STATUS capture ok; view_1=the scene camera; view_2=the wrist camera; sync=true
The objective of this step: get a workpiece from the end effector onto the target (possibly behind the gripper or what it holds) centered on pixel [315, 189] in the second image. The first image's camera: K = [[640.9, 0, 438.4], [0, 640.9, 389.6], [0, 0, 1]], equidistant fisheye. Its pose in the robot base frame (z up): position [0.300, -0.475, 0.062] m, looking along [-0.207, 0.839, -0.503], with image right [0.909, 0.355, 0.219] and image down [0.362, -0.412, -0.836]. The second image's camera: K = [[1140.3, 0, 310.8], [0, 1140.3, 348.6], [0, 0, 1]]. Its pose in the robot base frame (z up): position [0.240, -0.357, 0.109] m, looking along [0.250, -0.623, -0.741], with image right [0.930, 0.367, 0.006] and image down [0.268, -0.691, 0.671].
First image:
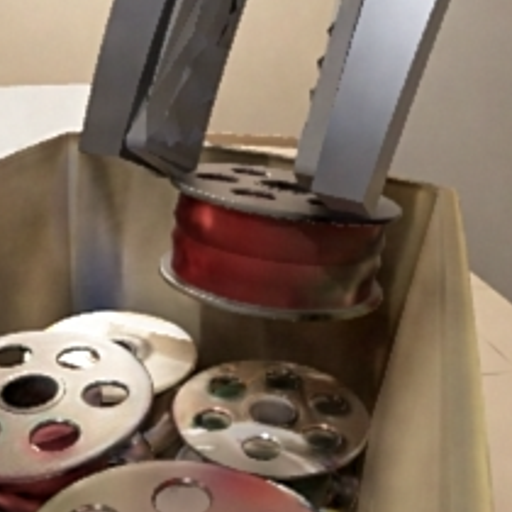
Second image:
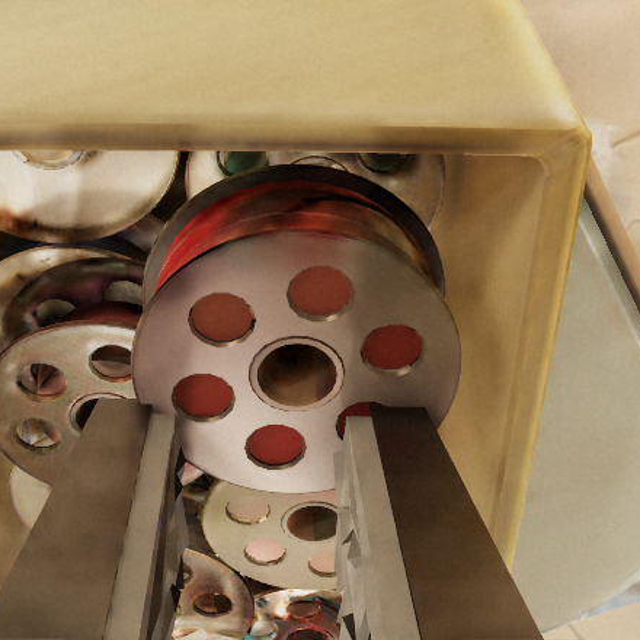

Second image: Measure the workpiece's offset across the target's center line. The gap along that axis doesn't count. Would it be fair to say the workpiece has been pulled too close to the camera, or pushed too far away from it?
pulled

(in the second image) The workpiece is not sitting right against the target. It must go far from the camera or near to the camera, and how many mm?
Far from the camera, by 1 mm.

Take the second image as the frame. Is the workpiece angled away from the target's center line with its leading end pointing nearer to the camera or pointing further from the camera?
Further

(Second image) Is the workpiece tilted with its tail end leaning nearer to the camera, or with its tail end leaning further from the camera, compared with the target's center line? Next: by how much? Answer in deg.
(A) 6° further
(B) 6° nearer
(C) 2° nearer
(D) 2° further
B

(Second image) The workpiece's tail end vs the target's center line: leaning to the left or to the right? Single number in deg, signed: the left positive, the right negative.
-1
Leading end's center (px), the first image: (270, 278)
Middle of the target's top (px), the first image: (272, 409)
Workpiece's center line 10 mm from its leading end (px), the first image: (285, 195)
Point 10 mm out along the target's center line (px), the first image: (279, 341)
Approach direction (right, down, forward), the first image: [-0.22, 0.84, 0.50]
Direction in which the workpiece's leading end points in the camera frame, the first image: [-0.24, 0.88, 0.42]
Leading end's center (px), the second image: (294, 297)
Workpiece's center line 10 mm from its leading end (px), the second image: (296, 367)
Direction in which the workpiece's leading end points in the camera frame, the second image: [-0.03, -0.60, 0.80]
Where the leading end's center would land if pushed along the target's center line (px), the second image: (295, 184)
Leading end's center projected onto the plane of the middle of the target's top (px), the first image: (258, 403)
